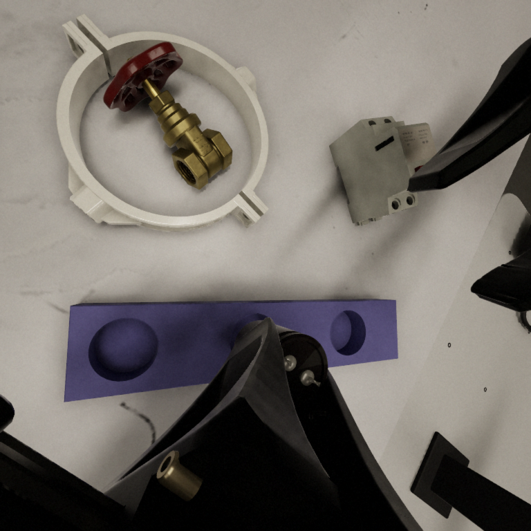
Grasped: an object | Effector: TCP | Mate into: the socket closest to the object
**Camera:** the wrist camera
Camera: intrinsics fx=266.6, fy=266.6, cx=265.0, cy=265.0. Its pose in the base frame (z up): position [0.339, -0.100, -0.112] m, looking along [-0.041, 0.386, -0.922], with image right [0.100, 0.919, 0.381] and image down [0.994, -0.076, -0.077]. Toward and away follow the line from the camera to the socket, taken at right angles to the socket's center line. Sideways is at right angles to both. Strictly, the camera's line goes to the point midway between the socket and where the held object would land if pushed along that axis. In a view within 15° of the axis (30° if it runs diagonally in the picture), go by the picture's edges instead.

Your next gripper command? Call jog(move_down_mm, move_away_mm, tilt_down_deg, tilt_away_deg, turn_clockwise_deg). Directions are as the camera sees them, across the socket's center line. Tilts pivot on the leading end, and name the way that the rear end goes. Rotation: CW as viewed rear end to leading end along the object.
jog(-2.1, 3.2, -1, 1, 0)

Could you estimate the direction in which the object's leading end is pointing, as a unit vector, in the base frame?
[0.00, 0.03, -1.00]

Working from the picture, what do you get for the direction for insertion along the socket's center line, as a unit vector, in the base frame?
[0.00, 0.00, -1.00]

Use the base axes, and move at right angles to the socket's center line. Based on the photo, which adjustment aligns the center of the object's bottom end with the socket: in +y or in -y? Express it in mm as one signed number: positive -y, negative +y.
-3.9

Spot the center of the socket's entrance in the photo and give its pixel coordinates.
(255, 339)

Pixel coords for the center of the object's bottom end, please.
(257, 345)

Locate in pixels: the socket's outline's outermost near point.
(233, 327)

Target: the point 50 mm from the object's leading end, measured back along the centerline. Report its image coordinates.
(299, 371)

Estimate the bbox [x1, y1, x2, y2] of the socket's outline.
[229, 313, 278, 366]

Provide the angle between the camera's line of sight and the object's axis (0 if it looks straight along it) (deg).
23°

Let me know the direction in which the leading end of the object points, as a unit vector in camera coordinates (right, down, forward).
[-0.36, 0.08, 0.93]

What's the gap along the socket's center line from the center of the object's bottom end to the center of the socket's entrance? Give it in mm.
15.1 mm

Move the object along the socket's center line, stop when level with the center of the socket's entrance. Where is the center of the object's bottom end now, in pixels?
(249, 340)

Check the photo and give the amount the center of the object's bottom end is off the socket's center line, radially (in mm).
3.9 mm
